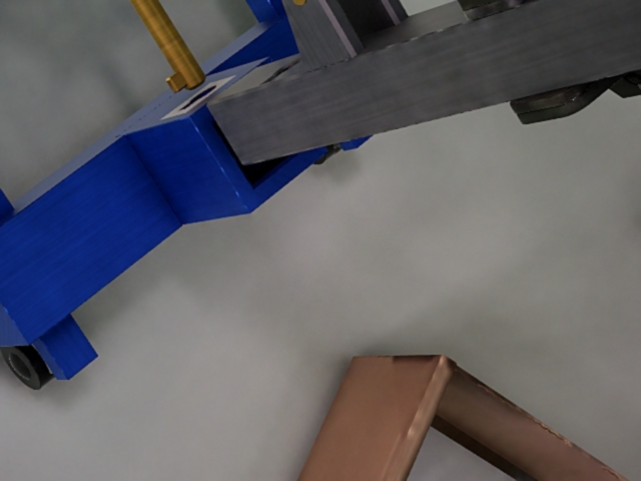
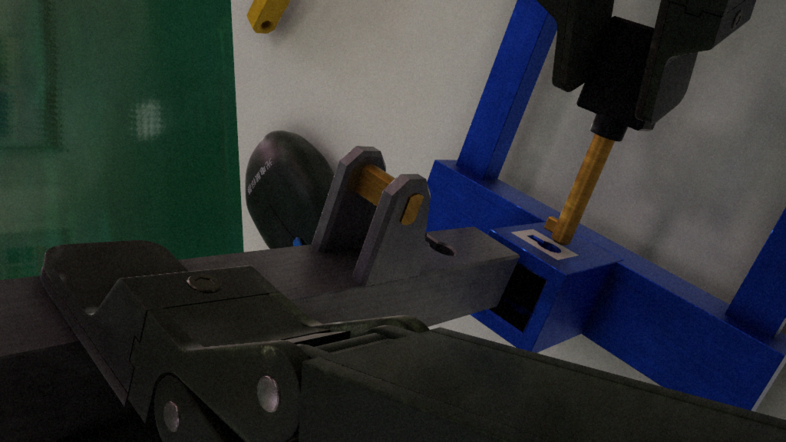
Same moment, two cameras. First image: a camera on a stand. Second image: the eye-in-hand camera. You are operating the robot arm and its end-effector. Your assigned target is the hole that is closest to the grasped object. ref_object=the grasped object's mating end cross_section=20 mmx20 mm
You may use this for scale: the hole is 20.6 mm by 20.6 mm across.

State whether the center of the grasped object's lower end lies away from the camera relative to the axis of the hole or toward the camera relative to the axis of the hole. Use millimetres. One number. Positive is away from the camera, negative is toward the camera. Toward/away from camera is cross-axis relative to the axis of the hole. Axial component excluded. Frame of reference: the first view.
-8.5

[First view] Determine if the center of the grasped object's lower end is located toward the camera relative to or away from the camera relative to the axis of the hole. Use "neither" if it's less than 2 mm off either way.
Toward

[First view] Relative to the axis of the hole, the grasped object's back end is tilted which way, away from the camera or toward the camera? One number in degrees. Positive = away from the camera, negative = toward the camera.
1

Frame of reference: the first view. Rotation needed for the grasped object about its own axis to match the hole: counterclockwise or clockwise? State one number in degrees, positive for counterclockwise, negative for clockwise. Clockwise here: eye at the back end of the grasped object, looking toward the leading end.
1

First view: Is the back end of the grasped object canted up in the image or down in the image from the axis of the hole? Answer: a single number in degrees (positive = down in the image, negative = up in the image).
-1

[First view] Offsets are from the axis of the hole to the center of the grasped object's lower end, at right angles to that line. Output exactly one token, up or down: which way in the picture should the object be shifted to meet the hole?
down

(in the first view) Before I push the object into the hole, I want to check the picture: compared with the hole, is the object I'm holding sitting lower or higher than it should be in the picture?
higher

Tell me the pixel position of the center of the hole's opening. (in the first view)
[260, 134]

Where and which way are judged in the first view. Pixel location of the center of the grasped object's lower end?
[249, 116]

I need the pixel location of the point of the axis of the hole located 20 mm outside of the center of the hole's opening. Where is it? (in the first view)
[297, 125]

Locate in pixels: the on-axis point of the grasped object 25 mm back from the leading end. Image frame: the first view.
[297, 102]

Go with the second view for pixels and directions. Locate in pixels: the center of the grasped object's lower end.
[485, 266]

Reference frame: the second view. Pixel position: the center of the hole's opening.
[508, 291]

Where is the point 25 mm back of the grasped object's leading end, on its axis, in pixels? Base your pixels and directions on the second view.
[440, 275]

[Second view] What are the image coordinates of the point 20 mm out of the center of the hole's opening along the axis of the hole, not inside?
[475, 300]

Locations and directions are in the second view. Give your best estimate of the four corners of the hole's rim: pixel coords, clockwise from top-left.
[495, 249], [546, 281], [521, 334], [474, 301]

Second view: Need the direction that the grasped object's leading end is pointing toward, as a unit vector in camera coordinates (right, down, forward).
[0.64, -0.06, 0.76]

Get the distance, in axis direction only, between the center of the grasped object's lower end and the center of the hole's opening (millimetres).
11.1

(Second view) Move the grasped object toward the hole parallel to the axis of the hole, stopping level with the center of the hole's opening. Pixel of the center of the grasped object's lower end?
[503, 262]

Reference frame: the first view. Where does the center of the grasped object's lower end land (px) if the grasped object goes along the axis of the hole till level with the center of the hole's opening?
[229, 121]

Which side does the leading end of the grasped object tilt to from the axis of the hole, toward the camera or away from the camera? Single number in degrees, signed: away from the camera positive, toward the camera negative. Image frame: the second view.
1

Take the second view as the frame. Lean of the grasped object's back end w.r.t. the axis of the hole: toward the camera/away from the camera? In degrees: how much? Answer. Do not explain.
1° toward
